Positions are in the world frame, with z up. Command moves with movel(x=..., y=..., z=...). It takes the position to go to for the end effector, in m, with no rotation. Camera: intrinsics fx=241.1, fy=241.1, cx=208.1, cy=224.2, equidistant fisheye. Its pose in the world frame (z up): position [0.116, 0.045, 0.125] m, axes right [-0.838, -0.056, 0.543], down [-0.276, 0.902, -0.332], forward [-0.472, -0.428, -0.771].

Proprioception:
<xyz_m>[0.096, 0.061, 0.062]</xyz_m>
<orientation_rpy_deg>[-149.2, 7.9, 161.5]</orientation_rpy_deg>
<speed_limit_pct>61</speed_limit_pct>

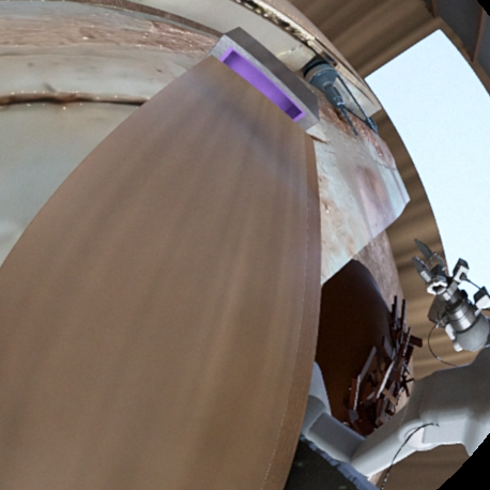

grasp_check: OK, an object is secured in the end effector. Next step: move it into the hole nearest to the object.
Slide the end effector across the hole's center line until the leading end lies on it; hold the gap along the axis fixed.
movel(x=0.092, y=0.062, z=0.048)
